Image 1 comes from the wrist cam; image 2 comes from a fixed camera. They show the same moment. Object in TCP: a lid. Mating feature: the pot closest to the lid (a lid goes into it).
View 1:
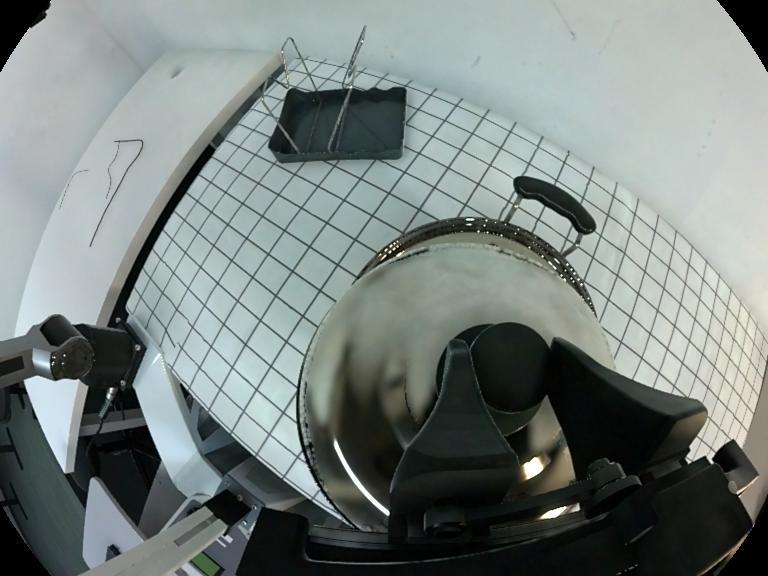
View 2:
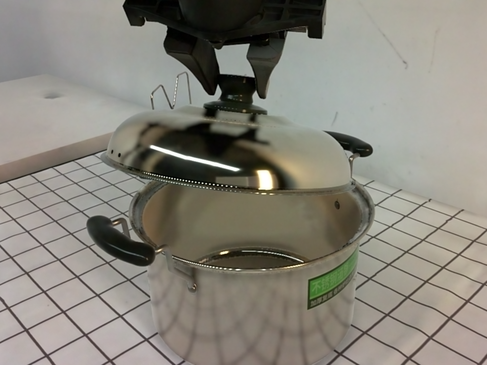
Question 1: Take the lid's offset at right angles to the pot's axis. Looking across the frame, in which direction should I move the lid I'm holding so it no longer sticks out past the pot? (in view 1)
To the right.
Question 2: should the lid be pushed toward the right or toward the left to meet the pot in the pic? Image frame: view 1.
toward the right
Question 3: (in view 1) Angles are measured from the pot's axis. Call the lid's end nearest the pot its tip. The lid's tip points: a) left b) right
a
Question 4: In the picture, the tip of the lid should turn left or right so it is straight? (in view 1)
right
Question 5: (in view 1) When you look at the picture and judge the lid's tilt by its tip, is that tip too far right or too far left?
The tip is too far left.
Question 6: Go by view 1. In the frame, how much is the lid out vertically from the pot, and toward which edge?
24.1 mm, toward the bottom edge
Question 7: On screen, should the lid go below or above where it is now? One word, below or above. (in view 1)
above
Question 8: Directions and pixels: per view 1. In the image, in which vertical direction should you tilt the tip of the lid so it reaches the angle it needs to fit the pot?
Up
